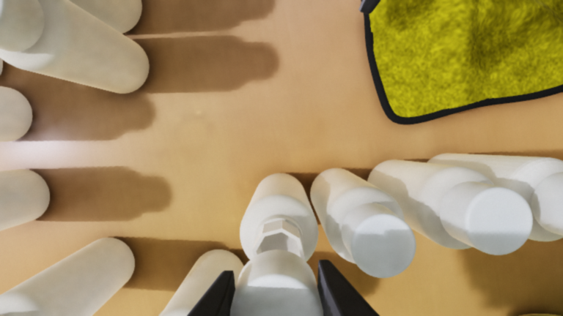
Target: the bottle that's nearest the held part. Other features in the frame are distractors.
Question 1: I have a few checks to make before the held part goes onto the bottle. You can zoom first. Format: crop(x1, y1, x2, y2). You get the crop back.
crop(190, 166, 340, 316)
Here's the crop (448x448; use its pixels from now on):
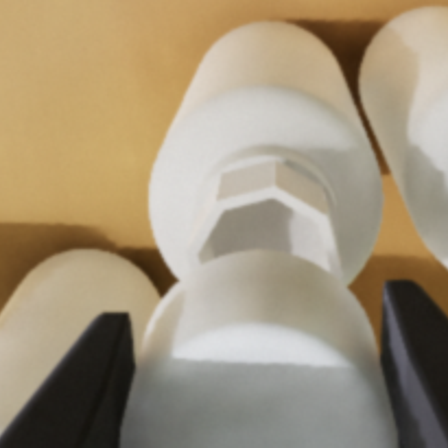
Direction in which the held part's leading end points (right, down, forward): [-0.01, -0.04, 1.00]
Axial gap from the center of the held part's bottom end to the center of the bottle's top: 25.5 mm

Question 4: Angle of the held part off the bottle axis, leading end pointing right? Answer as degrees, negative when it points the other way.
-1
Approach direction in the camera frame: [0.00, -0.06, 1.00]
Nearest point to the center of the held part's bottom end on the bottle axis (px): [262, 339]
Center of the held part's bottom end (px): [259, 366]

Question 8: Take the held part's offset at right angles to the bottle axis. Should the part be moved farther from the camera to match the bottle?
No

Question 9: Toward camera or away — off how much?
3.0 mm away from the camera.
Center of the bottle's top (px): [264, 262]

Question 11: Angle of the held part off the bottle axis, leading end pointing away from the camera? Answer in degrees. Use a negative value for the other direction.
1
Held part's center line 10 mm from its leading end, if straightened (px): [257, 408]
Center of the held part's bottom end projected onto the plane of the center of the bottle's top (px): [262, 285]
